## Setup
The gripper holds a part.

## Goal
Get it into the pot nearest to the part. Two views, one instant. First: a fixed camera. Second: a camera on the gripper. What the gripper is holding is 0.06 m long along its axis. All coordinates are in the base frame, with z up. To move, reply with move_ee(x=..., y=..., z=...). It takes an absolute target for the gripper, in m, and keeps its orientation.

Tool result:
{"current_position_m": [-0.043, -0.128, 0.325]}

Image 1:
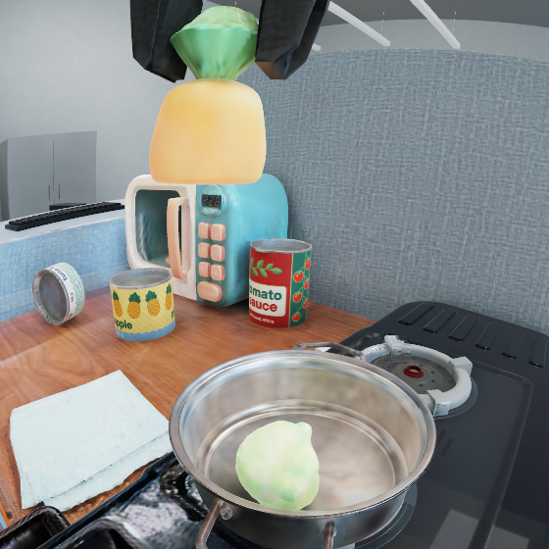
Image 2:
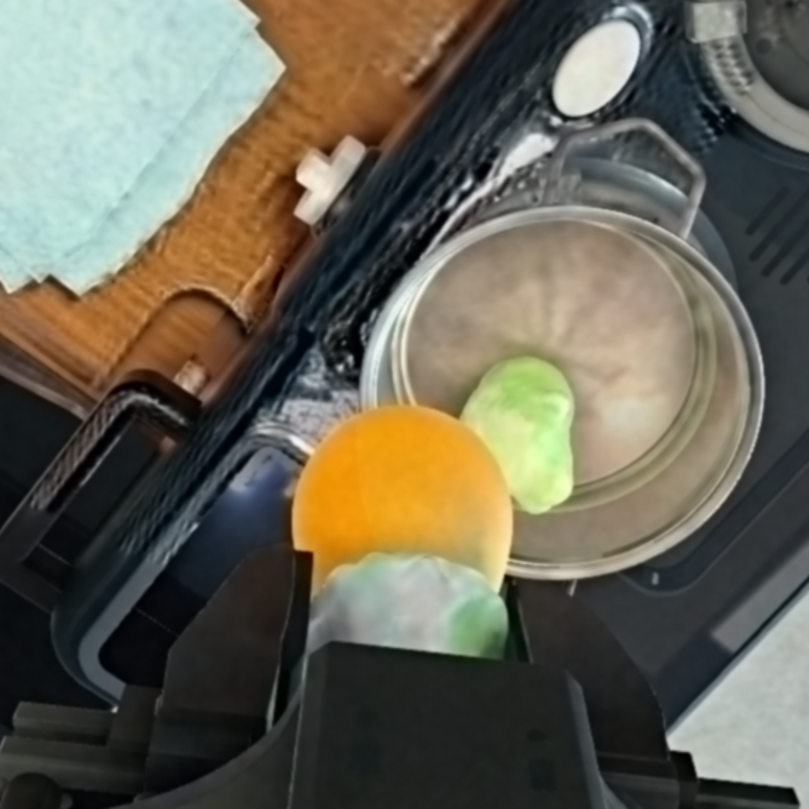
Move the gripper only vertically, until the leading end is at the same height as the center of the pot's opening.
move_ee(x=-0.043, y=-0.128, z=0.246)
